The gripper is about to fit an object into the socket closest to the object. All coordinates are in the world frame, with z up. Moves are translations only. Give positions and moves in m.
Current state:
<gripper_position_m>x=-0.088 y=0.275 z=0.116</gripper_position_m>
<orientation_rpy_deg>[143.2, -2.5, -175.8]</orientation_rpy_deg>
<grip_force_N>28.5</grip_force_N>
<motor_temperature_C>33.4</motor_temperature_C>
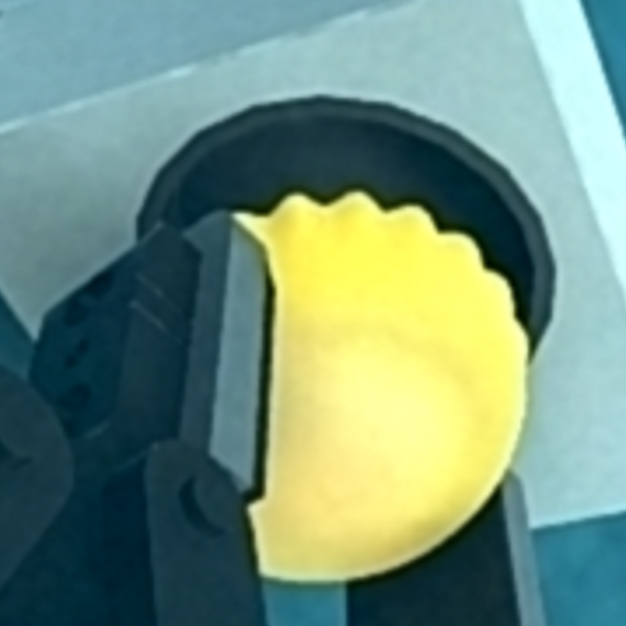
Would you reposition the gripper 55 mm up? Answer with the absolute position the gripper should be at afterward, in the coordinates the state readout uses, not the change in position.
x=-0.088 y=0.275 z=0.171
